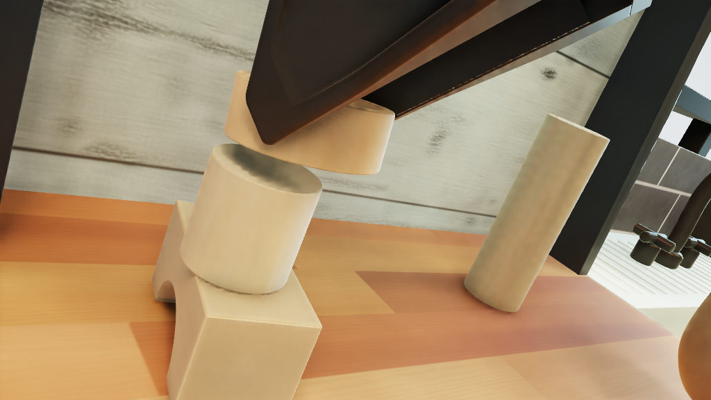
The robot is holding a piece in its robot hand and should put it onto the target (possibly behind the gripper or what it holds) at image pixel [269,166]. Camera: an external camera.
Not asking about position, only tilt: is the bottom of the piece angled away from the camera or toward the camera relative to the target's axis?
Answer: Toward
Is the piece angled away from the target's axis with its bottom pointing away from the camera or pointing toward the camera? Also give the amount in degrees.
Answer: Toward, 4.9°
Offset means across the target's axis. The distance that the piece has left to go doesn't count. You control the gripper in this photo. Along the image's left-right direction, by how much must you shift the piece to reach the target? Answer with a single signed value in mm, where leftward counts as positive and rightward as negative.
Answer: +6.5 mm
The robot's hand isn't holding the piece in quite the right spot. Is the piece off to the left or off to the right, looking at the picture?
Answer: It's off to the right.
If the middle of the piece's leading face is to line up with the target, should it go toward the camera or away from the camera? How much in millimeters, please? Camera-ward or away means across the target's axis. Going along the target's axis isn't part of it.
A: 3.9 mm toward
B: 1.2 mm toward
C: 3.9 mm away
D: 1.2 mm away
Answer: A
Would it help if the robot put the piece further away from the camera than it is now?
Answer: No
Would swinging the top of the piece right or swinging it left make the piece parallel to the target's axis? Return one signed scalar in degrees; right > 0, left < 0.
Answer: +6.1
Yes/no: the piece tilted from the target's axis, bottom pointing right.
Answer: Yes
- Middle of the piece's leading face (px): (303, 150)
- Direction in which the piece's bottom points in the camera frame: [-0.26, 0.94, 0.23]
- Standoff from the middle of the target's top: 6.0 mm
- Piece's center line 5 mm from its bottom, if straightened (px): (309, 132)
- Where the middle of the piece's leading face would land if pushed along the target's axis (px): (295, 171)
